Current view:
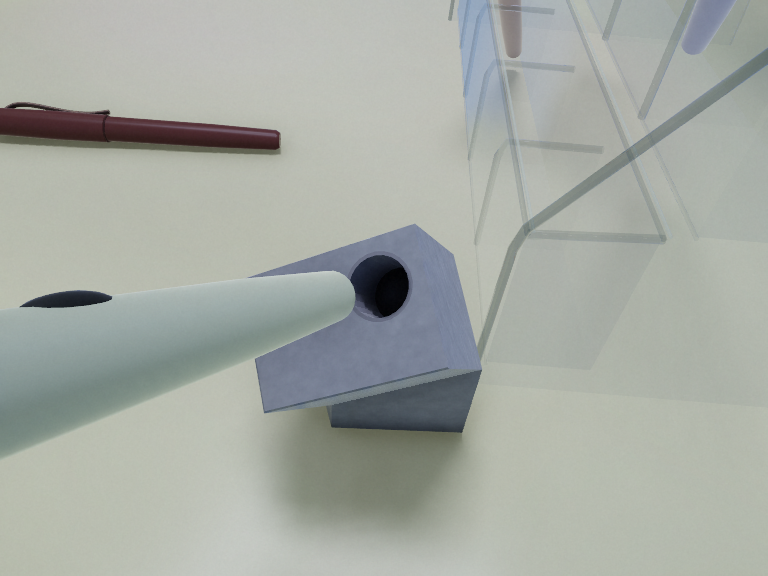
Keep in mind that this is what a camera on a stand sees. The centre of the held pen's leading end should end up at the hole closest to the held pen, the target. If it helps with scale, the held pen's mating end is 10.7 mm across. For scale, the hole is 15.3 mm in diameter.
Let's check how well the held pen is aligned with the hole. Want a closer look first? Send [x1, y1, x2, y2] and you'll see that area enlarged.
[230, 160, 500, 430]
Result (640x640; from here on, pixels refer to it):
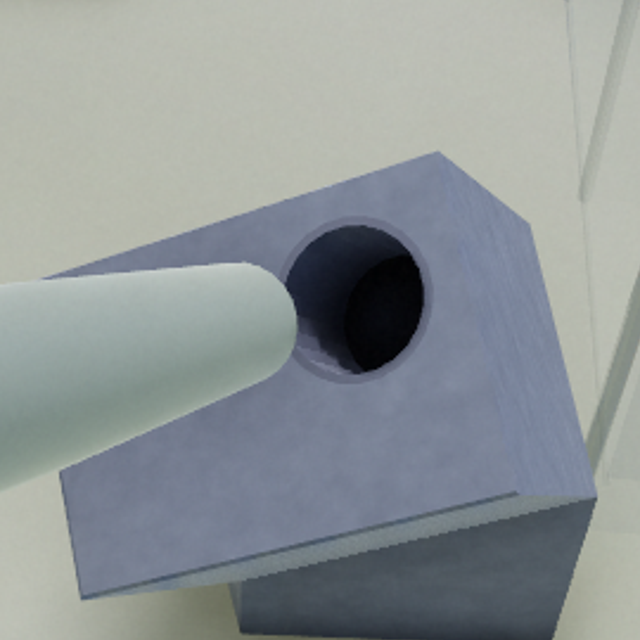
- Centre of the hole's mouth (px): [351, 299]
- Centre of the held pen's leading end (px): [249, 321]
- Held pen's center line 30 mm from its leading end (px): [64, 368]
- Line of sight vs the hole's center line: 22°
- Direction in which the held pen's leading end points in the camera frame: [0.31, -0.09, 0.95]
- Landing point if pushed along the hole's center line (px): [362, 353]

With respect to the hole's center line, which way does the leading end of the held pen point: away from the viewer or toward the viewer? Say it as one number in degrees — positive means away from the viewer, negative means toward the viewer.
5

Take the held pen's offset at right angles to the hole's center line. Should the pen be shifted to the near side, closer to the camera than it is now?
No

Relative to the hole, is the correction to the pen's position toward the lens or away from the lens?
Away from the lens

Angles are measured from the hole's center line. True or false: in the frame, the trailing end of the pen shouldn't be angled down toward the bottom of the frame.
True

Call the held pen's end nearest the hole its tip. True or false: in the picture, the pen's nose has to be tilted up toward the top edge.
False
